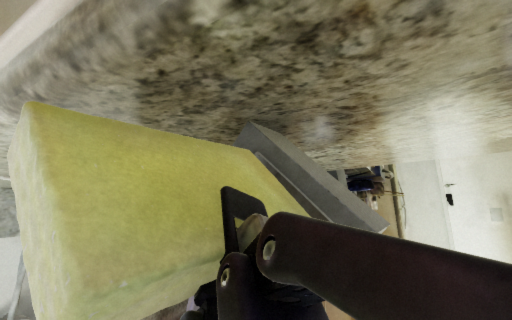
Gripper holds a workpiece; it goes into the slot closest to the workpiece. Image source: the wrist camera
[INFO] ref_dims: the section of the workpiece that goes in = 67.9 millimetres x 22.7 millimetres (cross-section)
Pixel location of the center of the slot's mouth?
(282, 201)
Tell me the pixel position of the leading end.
(270, 195)
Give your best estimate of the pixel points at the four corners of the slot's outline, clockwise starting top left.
(259, 153), (337, 228), (309, 260), (240, 182)
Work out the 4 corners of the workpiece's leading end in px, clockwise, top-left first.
(250, 149), (319, 224), (294, 250), (232, 173)
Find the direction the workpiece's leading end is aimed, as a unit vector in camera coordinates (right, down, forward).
[0.56, 0.10, 0.82]
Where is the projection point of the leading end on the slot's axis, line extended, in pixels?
(275, 202)
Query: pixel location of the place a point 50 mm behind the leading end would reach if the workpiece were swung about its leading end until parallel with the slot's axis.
(214, 195)
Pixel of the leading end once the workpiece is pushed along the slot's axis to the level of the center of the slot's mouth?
(277, 195)
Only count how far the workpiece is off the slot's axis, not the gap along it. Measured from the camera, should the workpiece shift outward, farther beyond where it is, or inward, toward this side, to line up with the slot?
Inward
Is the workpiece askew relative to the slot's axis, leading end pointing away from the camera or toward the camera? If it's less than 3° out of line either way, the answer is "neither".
neither
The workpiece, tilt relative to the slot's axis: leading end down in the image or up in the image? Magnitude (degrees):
up, 1.0°
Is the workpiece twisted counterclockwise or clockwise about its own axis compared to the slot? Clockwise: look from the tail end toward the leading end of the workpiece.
clockwise
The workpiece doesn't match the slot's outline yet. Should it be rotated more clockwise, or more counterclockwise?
It should be rotated more counterclockwise.
